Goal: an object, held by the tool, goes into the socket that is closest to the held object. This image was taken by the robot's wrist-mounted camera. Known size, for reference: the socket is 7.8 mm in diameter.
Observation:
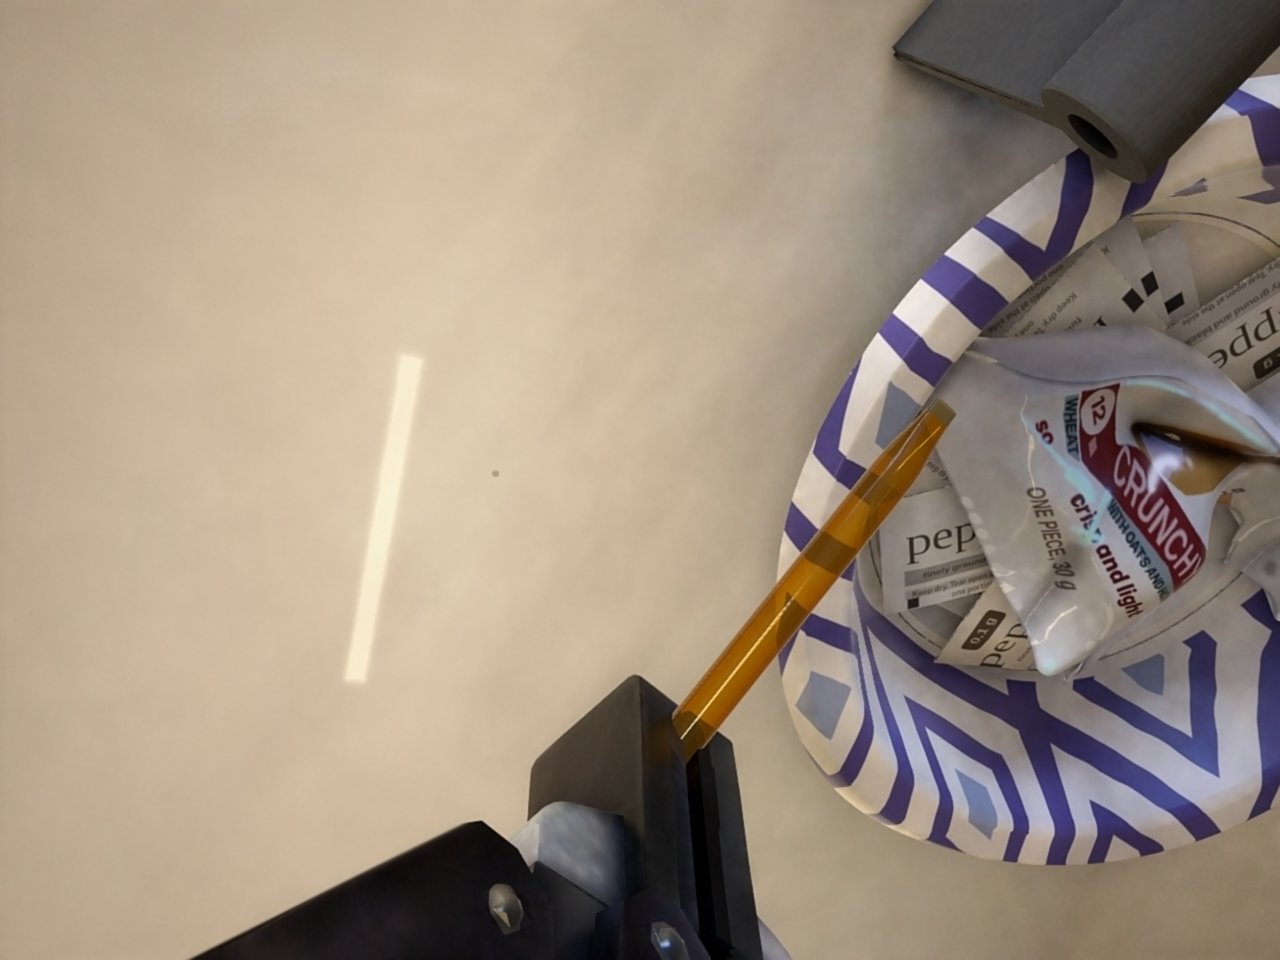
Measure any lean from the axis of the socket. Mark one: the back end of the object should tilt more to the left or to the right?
left

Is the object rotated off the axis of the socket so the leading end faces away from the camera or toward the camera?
away

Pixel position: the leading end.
[946, 406]

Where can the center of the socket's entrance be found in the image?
[1092, 136]

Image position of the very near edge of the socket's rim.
[1098, 129]

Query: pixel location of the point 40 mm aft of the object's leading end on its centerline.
[746, 656]

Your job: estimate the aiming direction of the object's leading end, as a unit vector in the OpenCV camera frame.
[0.62, -0.78, 0.00]

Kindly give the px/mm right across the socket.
8.4

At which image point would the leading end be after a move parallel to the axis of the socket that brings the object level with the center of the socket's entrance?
[1157, 191]

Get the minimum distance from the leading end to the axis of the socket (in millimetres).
10.0 mm

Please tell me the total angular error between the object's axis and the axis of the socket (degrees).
13°
